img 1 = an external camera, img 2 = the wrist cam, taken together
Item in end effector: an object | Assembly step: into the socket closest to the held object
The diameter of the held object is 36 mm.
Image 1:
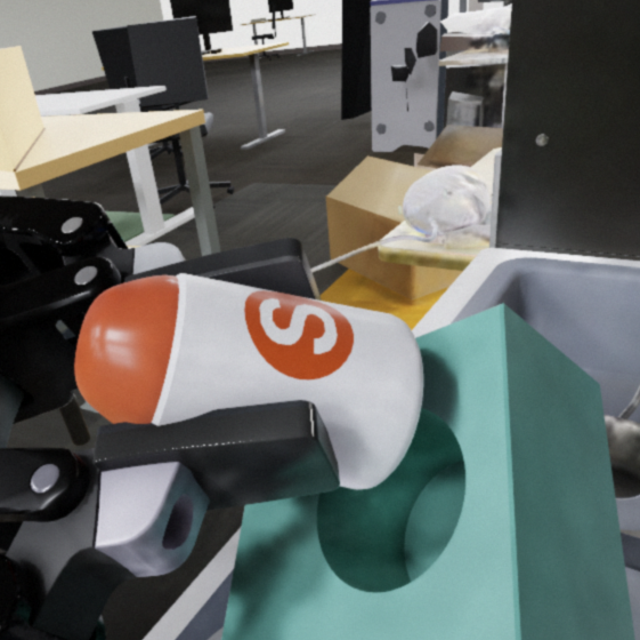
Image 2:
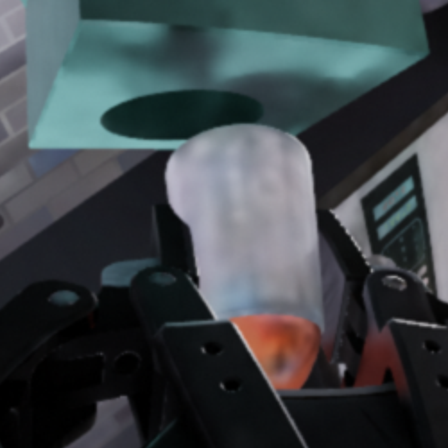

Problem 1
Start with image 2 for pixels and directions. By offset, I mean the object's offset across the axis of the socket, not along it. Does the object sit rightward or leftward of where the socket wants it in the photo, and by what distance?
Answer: Rightward, 12.4 mm
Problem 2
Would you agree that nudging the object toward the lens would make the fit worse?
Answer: No
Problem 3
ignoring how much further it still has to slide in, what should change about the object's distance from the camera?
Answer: make it closer
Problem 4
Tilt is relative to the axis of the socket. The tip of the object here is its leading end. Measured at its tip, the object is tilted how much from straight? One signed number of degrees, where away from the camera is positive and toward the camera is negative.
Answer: +20°
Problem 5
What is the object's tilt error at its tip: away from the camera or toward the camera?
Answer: The tip is off by 20° away from the camera.
